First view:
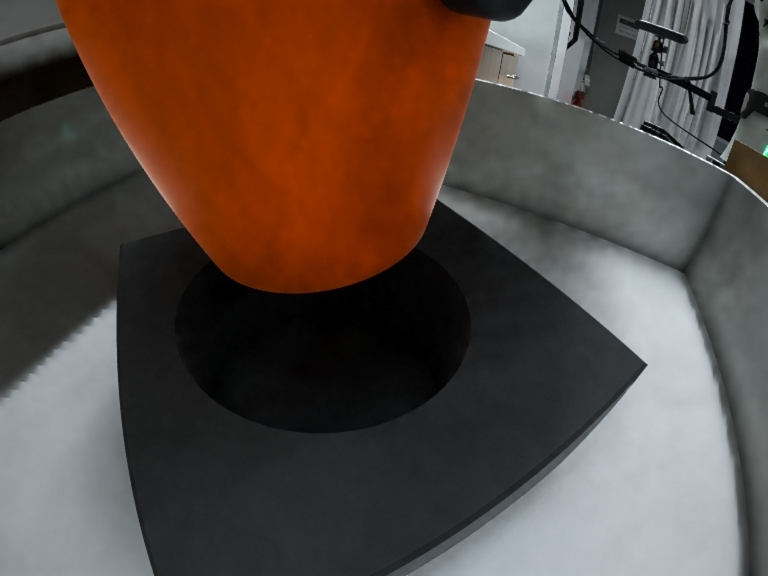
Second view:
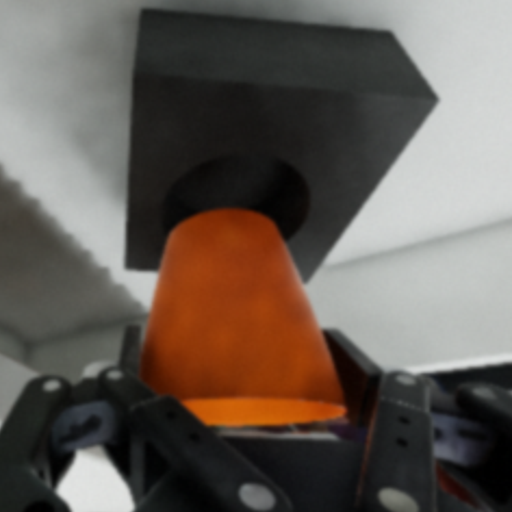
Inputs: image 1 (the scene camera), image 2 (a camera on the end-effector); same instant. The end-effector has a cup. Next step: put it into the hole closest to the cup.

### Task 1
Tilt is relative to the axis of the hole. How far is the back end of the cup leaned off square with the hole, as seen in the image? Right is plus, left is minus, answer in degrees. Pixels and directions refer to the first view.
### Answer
-8°
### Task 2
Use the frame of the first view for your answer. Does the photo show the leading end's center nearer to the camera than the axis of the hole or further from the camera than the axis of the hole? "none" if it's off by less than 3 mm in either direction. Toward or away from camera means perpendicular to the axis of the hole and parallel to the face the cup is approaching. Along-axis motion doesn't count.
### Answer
Further
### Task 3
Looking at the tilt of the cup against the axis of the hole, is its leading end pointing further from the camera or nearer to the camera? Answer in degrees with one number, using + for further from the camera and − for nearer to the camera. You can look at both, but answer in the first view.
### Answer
6
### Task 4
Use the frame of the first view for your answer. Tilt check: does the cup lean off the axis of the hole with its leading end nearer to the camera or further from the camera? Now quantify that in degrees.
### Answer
6° further
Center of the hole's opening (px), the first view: [322, 298]
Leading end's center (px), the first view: [316, 215]
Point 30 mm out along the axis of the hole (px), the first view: [322, 182]
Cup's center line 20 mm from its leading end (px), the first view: [303, 135]
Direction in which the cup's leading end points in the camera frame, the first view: [0.03, 0.70, 0.72]
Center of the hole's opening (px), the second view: [232, 216]
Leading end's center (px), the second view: [221, 240]
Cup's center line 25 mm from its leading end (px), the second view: [224, 288]
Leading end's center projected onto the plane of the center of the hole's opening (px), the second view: [218, 212]
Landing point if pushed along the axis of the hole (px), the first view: [316, 279]
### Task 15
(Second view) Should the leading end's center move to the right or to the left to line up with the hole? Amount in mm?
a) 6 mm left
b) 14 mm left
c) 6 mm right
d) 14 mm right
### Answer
c
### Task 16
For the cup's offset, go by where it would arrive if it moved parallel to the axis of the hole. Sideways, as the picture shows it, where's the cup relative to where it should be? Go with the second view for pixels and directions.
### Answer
Too far left
